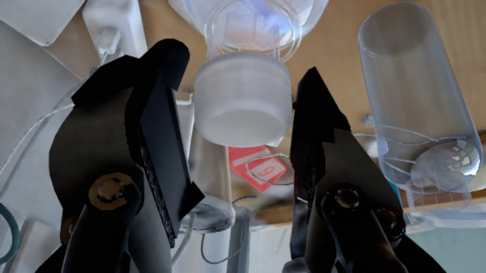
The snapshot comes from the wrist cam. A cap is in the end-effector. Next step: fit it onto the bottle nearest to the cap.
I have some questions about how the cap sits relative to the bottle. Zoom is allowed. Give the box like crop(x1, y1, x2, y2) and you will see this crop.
crop(180, 0, 320, 140)
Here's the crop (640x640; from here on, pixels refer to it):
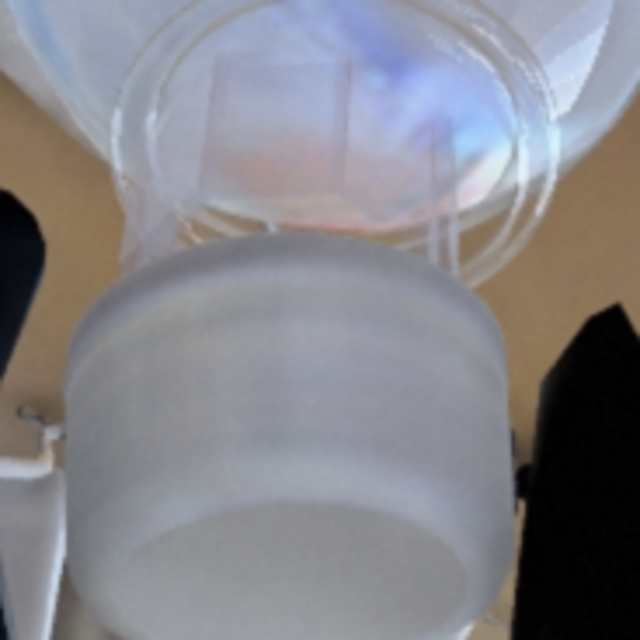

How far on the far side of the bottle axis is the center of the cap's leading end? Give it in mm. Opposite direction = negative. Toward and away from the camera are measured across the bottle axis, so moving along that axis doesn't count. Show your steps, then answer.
Leading end at (285, 365), bottle at (289, 306)
Gap along the axis ≈ 5.8 mm
Pushed straight on, it lands at (290, 305)
Its miss has a component of 0.8 px nearer to the camera
Scale that way ≈ 10.22 px/mm
Offset = 0.8 / 10.22 = 0.1 mm
Answer: -0.1

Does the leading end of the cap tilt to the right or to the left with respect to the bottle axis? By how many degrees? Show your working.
Leading end at (285, 365)
10 mm back along its center line: (288, 491)
If it were straight, that would be at (276, 476)
The difference has a component of 14.0 px to the right
At about 15.25 px/mm, that's 14.0 / 15.25 = 0.9 mm
Its rear end leans asin(0.9 / 10) = 5° that way, so its leading end points to the left
Answer: 5 degrees left

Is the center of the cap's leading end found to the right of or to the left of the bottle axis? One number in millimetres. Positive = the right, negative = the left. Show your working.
Leading end at (285, 365), bottle at (289, 306)
Gap along the axis ≈ 5.8 mm
Pushed straight on, it lands at (290, 305)
Its miss has a component of 1.1 px to the right
Scale that way ≈ 14.27 px/mm
Offset = 1.1 / 14.27 = 0.1 mm
Answer: 0.1

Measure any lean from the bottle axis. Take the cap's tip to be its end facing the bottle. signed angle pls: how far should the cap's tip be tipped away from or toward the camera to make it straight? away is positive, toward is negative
+9°

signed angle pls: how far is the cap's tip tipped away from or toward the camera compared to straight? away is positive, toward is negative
-9°

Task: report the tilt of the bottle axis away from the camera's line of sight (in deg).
45

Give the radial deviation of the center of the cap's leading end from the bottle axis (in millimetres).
0.1
